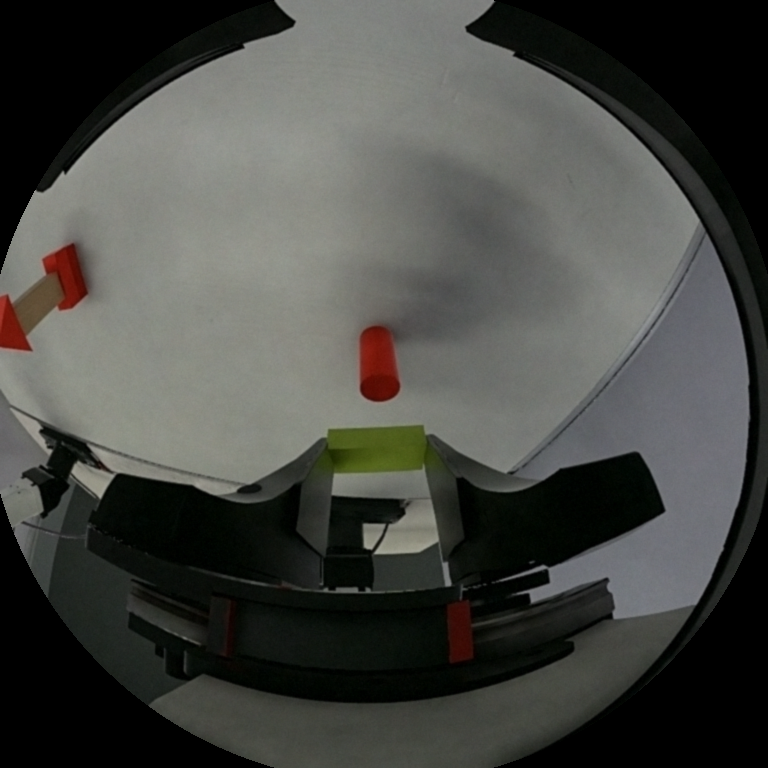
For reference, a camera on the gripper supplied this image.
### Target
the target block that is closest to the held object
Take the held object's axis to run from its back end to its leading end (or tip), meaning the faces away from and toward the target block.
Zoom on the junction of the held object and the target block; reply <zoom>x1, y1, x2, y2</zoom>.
<zoom>300, 350, 450, 500</zoom>
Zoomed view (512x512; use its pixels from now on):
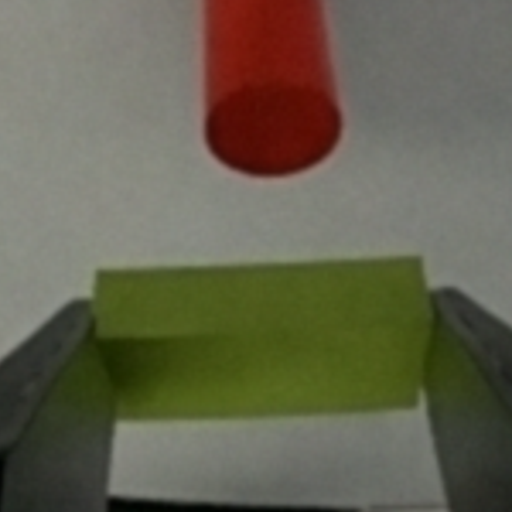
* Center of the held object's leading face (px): (261, 311)
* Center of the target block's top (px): (273, 133)
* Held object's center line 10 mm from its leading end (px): (263, 362)
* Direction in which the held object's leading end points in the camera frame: [-0.04, -0.68, 0.74]
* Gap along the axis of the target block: 30 mm
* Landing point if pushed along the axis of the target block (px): (252, 174)
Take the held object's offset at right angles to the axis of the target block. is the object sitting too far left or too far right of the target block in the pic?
too far left
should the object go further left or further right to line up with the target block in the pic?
further right
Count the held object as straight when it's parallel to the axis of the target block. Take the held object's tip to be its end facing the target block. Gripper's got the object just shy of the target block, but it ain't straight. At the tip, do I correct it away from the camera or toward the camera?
Toward
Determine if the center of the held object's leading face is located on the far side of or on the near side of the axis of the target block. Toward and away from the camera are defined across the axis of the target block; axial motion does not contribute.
Far side
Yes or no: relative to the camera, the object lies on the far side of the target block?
Yes
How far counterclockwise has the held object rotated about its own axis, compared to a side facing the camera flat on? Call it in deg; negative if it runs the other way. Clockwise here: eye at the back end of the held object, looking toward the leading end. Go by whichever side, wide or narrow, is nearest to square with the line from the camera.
1
